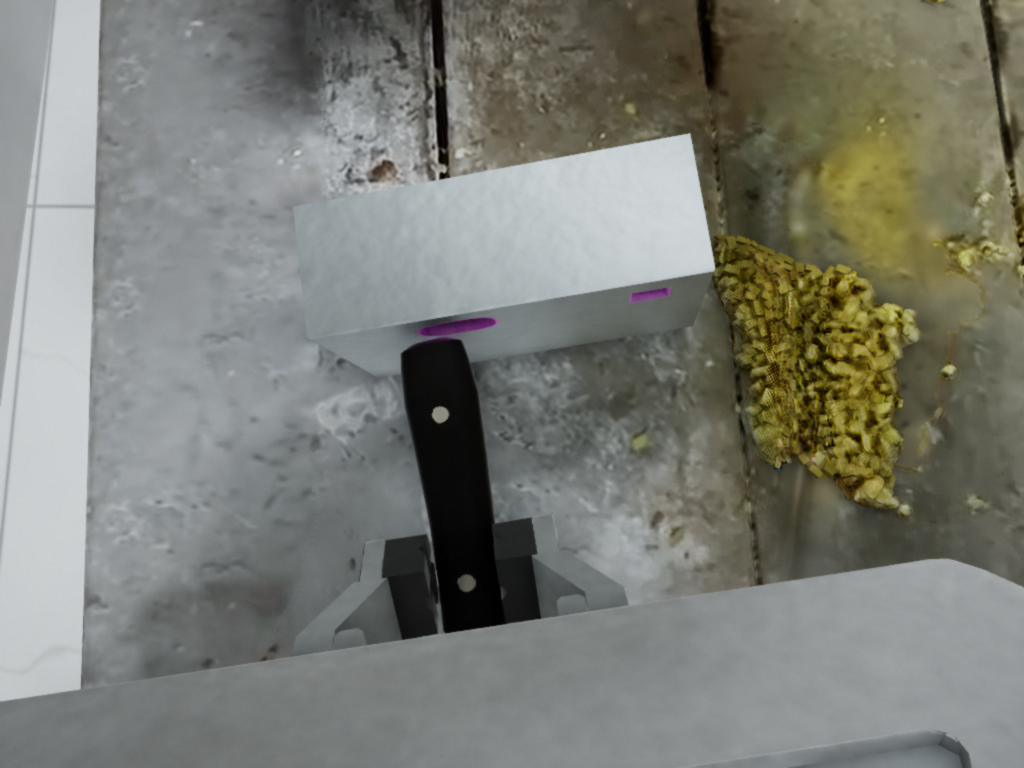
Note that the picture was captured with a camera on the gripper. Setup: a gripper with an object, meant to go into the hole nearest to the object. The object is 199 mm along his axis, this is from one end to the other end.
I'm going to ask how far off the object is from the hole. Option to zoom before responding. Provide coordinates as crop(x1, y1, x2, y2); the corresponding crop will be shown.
crop(270, 280, 610, 620)
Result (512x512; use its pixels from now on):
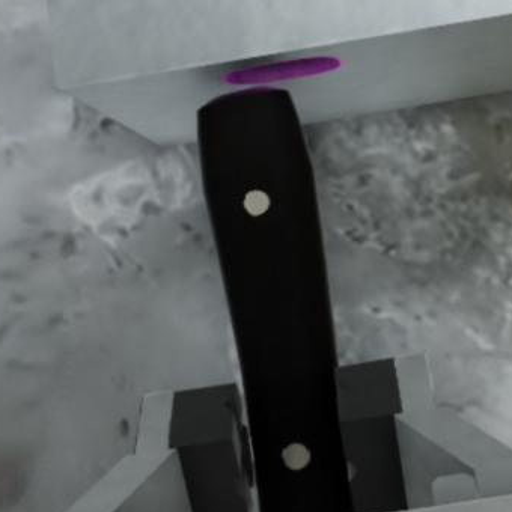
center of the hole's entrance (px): [282, 71]
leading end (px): [246, 91]
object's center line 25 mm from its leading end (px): [266, 240]
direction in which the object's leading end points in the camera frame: [-0.15, -0.98, 0.14]
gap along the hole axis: 0.0025 m
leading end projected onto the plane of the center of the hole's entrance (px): [244, 76]
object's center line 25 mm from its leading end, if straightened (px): [265, 240]
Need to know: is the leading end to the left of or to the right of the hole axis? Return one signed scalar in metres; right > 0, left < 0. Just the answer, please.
-0.0064
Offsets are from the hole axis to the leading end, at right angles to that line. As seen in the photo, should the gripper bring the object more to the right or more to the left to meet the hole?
It should bring it more to the right.
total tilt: 1°
